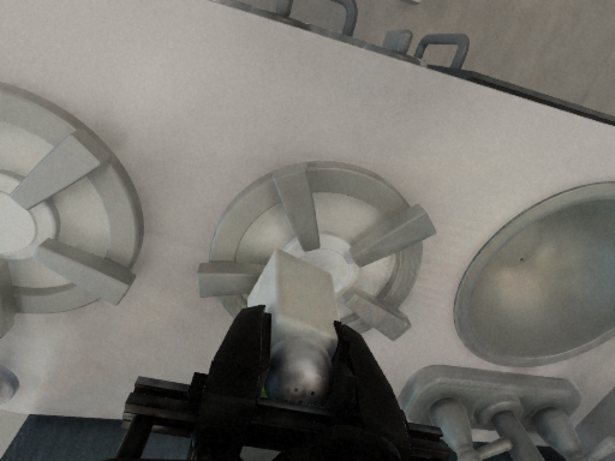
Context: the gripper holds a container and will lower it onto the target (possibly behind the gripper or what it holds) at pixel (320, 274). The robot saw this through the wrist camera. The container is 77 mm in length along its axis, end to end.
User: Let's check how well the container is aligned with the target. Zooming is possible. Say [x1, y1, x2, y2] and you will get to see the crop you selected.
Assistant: [50, 101, 410, 461]
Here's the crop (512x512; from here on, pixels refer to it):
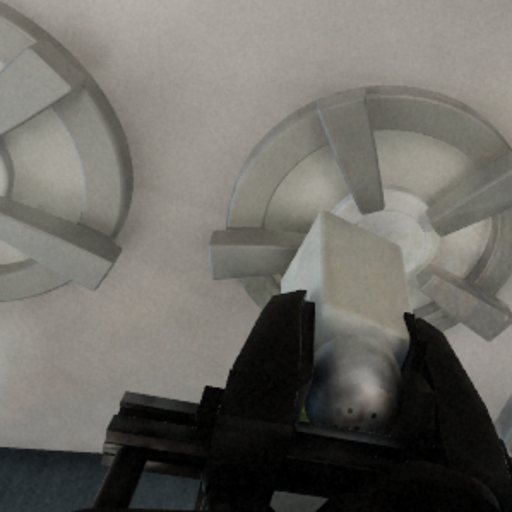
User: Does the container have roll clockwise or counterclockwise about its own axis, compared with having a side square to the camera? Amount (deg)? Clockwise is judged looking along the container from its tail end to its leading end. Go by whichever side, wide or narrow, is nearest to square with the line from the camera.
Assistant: Clockwise, 32 deg
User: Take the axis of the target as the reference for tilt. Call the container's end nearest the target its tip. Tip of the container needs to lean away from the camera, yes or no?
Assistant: No
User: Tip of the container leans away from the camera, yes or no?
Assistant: Yes
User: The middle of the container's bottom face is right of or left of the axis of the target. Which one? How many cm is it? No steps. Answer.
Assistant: Left, 1.81 cm
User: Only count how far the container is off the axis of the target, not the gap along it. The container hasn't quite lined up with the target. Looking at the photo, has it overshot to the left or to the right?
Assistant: It has overshot to the left.
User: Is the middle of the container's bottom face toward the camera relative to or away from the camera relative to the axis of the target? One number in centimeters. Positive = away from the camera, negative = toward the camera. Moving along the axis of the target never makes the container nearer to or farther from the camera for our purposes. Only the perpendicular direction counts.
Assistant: -0.88
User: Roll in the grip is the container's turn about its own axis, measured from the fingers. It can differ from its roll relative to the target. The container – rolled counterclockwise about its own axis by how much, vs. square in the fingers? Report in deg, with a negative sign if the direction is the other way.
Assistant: -13
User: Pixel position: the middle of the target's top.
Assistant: (384, 247)
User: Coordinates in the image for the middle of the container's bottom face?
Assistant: (341, 265)
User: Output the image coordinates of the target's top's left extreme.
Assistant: (341, 254)
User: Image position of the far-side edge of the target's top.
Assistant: (388, 280)
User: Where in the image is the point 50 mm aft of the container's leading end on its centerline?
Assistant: (347, 349)
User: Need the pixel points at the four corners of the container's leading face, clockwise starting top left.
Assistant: (322, 207), (403, 247), (359, 317), (279, 282)
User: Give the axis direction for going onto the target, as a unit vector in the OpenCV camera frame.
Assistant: [-0.10, -0.48, 0.87]
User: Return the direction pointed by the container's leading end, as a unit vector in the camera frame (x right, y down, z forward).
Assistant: [-0.08, -0.33, 0.94]
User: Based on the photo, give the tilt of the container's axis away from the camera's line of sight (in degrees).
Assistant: 29 deg
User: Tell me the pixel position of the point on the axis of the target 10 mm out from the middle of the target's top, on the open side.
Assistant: (387, 261)
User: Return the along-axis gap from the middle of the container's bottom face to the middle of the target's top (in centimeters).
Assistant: 1.86 cm
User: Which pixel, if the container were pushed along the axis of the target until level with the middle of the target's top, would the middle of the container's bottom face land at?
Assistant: (338, 237)
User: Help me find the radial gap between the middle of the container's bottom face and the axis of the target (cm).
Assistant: 2.01 cm
